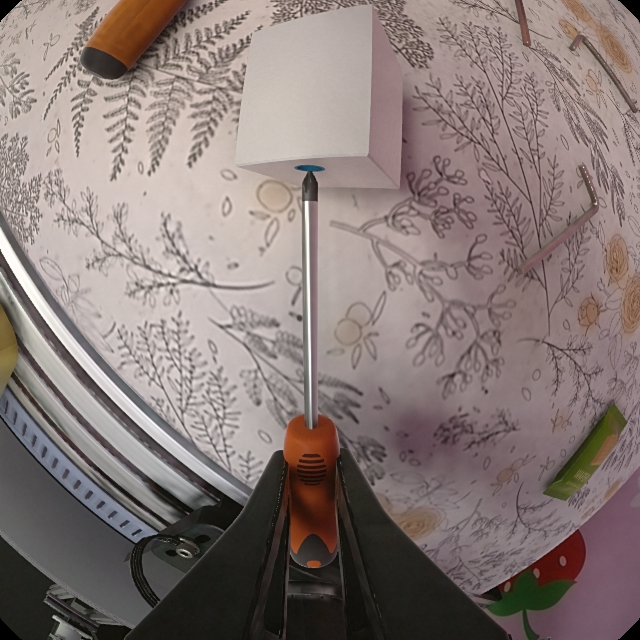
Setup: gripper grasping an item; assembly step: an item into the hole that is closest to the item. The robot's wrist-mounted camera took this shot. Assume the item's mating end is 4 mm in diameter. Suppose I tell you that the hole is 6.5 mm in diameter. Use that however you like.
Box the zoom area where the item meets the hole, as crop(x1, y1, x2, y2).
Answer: crop(250, 120, 380, 250)
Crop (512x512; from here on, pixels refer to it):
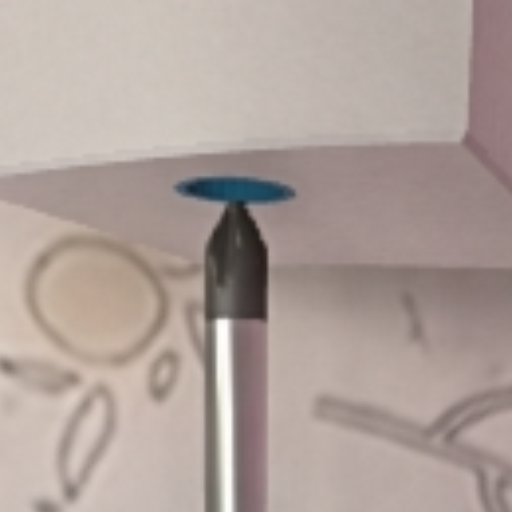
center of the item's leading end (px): (236, 201)
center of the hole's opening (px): (235, 190)
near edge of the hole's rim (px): (235, 179)
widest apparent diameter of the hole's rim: 100 px
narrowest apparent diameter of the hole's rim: 22 px
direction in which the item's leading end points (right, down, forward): [0.01, -0.95, -0.30]
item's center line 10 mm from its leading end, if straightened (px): (226, 357)
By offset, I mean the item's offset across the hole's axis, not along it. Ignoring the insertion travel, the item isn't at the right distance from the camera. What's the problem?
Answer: It's too close to the camera.
